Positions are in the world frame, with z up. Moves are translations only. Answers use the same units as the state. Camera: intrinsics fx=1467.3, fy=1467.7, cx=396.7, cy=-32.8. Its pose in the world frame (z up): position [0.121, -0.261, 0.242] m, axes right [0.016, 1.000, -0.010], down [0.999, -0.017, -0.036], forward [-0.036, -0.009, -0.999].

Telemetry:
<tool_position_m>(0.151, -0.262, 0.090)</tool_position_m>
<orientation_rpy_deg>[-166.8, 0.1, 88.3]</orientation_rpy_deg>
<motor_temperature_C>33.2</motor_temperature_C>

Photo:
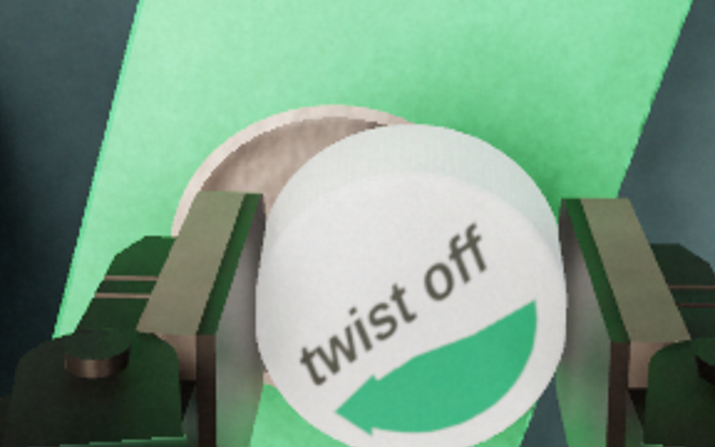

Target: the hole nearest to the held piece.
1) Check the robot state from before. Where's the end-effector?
(0.151, -0.262, 0.090)
